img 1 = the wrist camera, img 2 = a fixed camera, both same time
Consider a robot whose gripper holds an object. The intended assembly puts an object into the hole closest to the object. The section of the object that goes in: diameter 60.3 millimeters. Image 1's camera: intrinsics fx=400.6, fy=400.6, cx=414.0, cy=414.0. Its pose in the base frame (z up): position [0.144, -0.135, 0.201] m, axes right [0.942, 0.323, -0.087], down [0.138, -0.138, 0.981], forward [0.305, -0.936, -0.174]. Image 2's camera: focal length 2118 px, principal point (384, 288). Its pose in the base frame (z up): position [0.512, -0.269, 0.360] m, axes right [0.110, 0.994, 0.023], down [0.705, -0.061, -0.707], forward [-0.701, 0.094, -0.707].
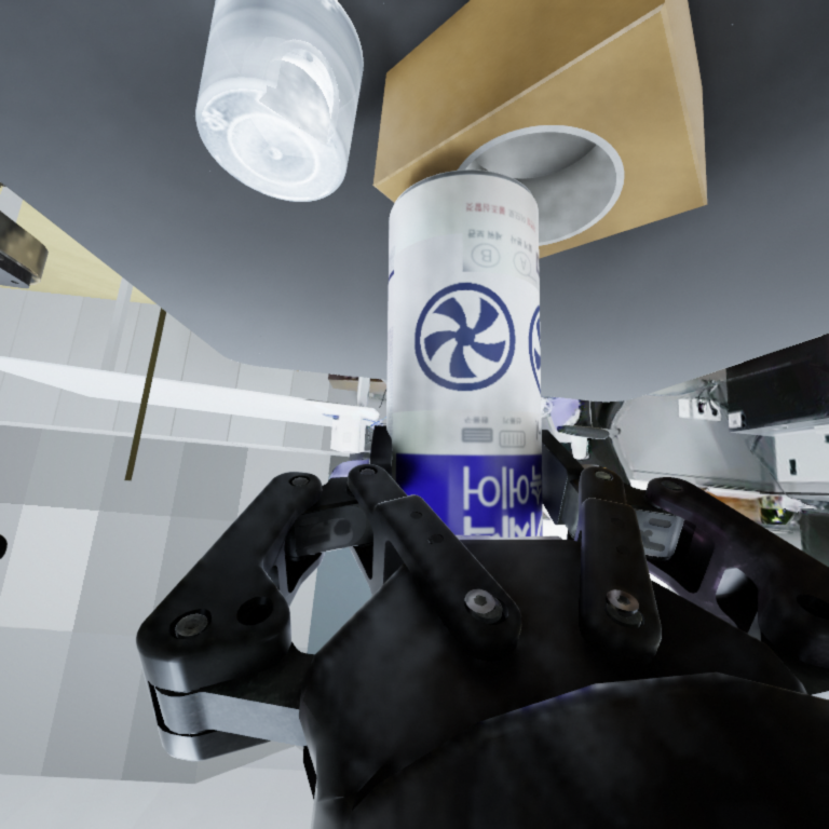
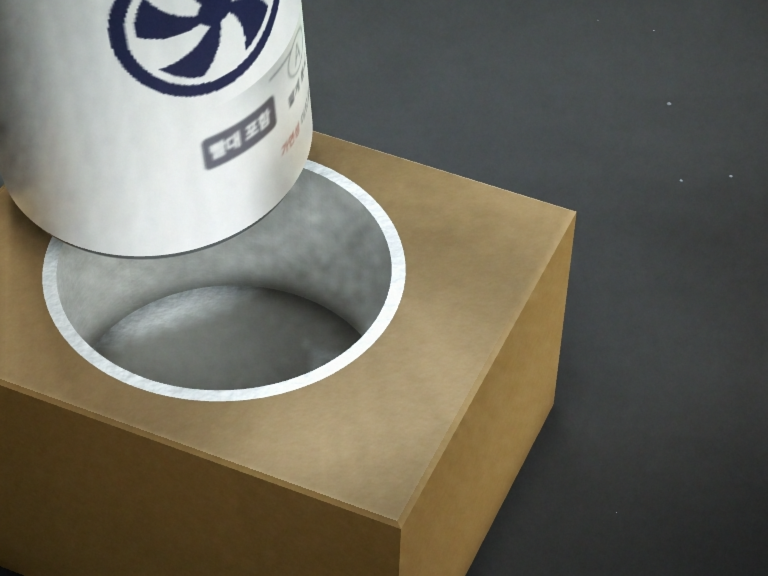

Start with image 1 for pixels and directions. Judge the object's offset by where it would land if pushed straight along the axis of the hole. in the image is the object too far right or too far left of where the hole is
too far left

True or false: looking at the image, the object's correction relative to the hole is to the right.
True

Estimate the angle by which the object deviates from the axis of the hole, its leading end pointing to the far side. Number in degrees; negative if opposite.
-6

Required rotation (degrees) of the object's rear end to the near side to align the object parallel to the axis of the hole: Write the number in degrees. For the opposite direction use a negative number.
6

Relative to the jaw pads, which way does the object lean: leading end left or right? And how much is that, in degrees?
1° left

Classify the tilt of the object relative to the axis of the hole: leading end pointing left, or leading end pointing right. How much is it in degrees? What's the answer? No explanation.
3° left
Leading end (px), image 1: (462, 216)
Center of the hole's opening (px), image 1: (531, 198)
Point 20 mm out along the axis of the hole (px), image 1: (529, 242)
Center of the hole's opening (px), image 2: (224, 266)
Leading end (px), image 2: (157, 144)
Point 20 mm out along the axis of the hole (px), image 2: (221, 187)
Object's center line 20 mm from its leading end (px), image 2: (144, 72)
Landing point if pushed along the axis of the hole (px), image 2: (159, 179)
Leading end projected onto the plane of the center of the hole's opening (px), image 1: (463, 197)

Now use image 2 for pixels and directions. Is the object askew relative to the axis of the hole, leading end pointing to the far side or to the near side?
Far side

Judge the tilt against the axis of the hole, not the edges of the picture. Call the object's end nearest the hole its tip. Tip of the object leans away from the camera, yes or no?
Yes
